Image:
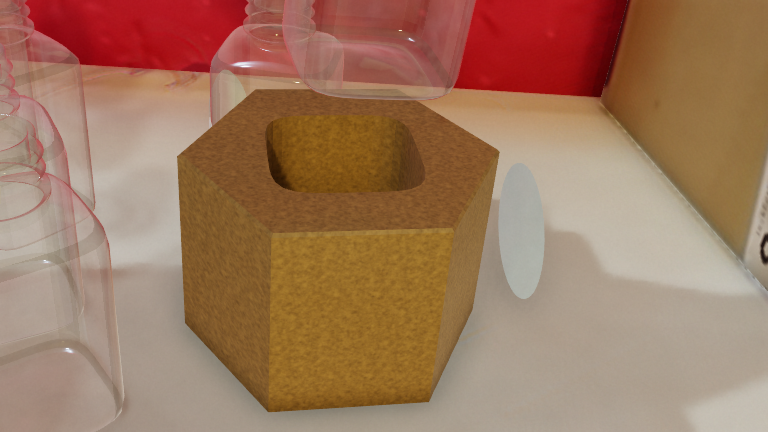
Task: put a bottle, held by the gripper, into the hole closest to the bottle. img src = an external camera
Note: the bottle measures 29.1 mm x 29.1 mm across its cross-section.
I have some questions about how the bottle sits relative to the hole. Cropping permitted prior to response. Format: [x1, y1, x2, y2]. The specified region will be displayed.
[220, 0, 550, 330]
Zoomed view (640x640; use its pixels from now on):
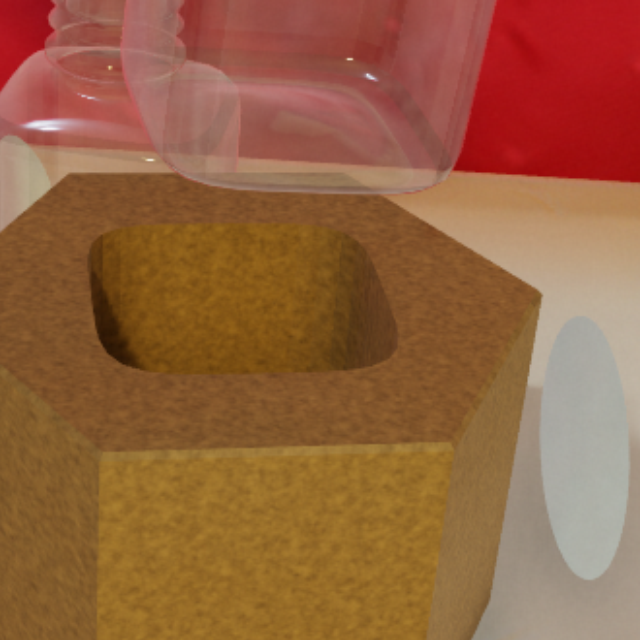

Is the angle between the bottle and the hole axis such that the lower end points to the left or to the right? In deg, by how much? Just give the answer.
Left, 5°

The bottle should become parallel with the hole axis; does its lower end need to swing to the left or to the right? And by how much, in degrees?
Right, 5°

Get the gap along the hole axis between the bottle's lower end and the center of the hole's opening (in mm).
20.3 mm

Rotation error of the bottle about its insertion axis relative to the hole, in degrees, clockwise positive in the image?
-5

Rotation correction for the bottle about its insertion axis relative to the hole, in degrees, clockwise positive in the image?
+5

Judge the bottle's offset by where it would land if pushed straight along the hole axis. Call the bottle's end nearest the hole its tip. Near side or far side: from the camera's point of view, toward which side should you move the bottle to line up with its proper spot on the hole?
Far side

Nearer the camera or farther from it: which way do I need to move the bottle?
Farther from it.

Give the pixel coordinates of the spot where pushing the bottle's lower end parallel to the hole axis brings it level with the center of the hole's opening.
[266, 318]

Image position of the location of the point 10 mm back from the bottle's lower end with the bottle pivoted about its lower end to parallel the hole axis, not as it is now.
[288, 30]

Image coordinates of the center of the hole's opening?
[239, 293]

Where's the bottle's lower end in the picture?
[281, 132]

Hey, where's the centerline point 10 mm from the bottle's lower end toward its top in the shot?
[298, 31]
